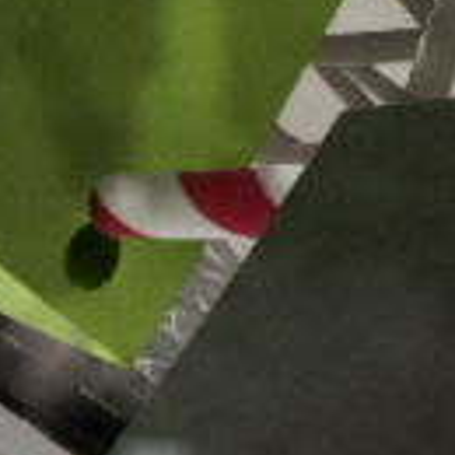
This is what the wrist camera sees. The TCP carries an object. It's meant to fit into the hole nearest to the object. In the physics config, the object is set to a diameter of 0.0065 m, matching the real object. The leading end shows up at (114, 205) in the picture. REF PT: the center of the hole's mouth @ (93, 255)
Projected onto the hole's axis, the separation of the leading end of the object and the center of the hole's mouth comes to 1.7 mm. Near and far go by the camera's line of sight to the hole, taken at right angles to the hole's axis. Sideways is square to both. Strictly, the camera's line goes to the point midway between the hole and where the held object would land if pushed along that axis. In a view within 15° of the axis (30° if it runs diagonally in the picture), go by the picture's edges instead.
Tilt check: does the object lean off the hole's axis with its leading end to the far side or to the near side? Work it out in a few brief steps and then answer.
Leading end at (114, 205)
10 mm back along its center line: (178, 204)
If it were straight, that would be at (182, 226)
The difference has a component of 9.2 px to the near side
At about 7.09 px/mm, that's 9.2 / 7.09 = 1.3 mm
Its back end leans asin(1.3 / 10) = 7° that way, so its leading end points to the far side
Final answer: Far side
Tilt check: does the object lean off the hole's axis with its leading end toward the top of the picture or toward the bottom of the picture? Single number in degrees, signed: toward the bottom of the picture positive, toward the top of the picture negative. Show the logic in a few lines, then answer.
Leading end at (114, 205)
10 mm back along its center line: (178, 204)
If it were straight, that would be at (182, 226)
The difference has a component of 19.5 px toward the top of the picture
At about 10.29 px/mm, that's 19.5 / 10.29 = 1.9 mm
Its back end leans asin(1.9 / 10) = 11° that way, so its leading end points toward the bottom of the picture
Final answer: 11
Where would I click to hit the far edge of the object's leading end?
(138, 213)
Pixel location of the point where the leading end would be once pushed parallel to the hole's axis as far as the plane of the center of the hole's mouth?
(103, 202)
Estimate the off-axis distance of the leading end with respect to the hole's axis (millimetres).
5.8 mm
